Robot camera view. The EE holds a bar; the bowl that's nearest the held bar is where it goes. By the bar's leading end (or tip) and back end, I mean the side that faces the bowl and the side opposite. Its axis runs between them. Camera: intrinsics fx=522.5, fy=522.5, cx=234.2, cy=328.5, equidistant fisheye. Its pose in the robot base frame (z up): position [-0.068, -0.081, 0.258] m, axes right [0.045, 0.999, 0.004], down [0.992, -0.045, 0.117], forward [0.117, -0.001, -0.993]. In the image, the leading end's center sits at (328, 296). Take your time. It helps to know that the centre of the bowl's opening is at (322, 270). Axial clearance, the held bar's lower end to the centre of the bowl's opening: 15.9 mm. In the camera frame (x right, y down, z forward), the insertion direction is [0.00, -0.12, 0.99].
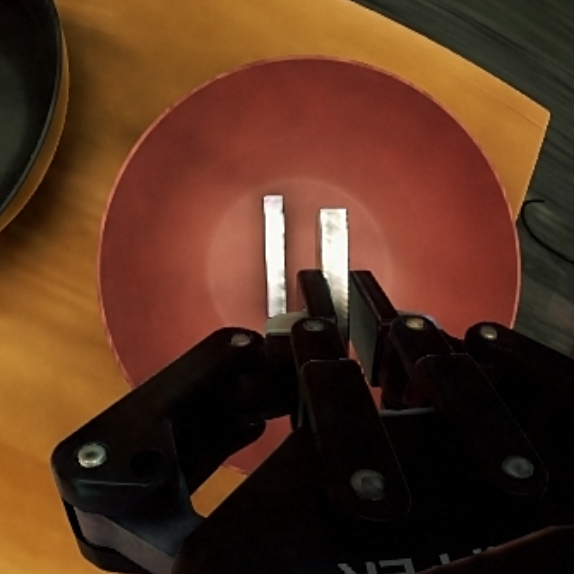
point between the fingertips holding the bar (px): (332, 298)
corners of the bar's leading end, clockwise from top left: (313, 212), (340, 212), (342, 378), (316, 378)
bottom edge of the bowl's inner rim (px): (316, 481)
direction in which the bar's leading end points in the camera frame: [0.01, -0.11, 0.99]
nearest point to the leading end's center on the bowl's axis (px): (330, 270)
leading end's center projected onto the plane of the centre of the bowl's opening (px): (321, 293)
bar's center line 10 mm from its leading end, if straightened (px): (334, 297)
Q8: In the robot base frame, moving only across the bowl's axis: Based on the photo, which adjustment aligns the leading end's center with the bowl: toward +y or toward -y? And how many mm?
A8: +y, 1 mm
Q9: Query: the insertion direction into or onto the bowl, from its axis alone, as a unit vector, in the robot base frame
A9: [0.00, 0.00, -1.00]
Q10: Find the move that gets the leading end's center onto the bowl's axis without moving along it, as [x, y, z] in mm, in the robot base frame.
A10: [-8.8, 0.7, 0.0]
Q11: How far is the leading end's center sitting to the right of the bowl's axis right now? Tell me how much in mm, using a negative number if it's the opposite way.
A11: 0
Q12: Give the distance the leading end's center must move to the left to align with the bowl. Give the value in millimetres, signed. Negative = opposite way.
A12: 0
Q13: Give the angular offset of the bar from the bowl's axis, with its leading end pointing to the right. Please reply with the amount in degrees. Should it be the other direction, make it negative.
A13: 1
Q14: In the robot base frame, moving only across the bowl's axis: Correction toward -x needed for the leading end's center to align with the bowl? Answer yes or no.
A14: yes
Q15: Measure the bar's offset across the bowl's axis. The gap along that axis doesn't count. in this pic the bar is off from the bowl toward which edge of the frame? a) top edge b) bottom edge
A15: b
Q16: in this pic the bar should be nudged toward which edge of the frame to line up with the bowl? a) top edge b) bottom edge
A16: a
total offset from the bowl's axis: 9 mm
